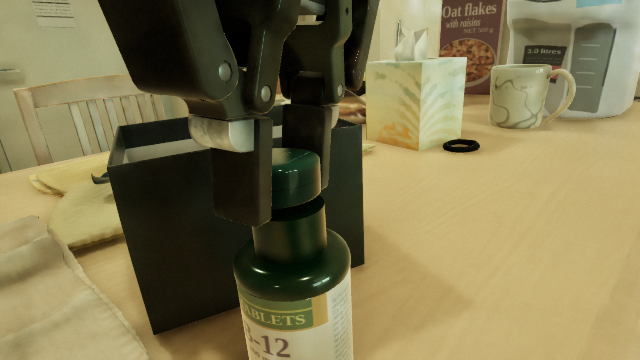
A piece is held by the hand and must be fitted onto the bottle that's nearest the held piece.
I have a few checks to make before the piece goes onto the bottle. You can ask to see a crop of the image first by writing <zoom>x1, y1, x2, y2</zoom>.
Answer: <zoom>190, 120, 370, 300</zoom>
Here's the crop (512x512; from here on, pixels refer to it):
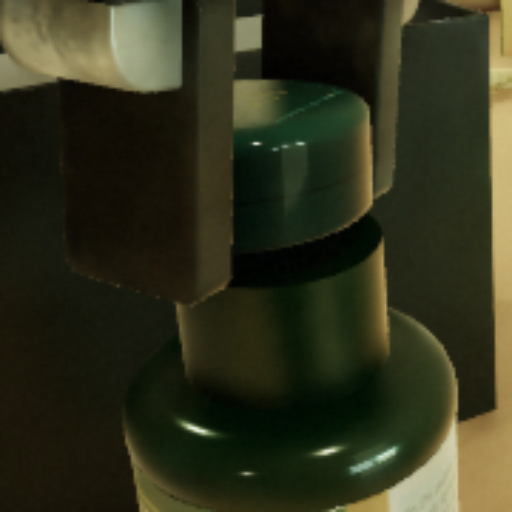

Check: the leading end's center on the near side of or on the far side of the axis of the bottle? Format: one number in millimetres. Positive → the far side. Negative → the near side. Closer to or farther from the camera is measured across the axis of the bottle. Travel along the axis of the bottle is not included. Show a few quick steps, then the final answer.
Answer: Leading end at (238,209), bottle at (276,239)
Gap along the axis ≈ 3.9 mm
Pushed straight on, it lands at (241,233)
Its miss has a component of 9.9 px to the far side
Scale that way ≈ 2.76 px/mm
Offset = 9.9 / 2.76 = 3.6 mm
=> 3.6

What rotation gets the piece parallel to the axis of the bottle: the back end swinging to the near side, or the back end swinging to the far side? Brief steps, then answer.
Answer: If it were straight, the piece would be seen about 68° from end-on
It's seen about 72° from end-on
Its back end leans 72 - 68 = 4° to the far side, so its leading end points to the near side
=> Near side

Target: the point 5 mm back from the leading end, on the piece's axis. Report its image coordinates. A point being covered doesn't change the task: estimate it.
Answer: (235,176)

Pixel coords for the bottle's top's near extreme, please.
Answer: (283,287)

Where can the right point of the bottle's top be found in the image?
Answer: (382,227)

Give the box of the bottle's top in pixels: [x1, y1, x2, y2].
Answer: [169, 199, 381, 288]

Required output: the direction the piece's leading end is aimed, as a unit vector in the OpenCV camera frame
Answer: [0.05, 0.96, 0.27]

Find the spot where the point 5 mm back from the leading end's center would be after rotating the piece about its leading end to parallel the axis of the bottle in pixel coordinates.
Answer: (235,177)

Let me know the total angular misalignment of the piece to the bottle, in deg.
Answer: 5 degrees
